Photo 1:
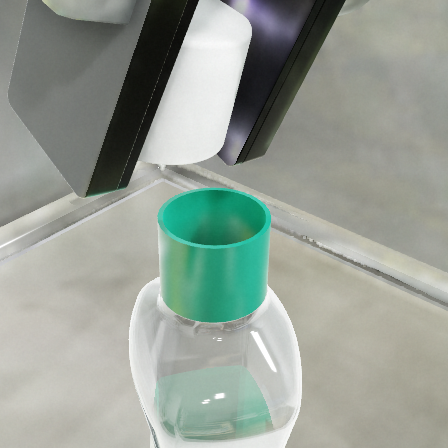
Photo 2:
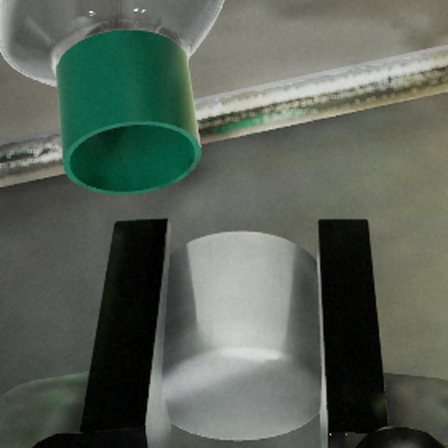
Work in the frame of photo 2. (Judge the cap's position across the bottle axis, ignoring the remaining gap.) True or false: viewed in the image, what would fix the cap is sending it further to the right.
False
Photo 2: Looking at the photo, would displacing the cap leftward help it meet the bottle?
Yes
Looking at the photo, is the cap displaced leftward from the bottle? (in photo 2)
No
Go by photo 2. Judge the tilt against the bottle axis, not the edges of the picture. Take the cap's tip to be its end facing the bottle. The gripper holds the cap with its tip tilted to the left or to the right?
The tip is tilted to the right.
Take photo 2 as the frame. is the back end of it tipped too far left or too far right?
left
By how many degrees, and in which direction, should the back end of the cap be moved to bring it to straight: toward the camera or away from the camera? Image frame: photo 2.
10°, away from the camera
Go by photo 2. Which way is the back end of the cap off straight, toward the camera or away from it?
Toward the camera, by 10°.
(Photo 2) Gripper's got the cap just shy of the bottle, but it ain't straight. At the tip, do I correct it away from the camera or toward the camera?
Toward
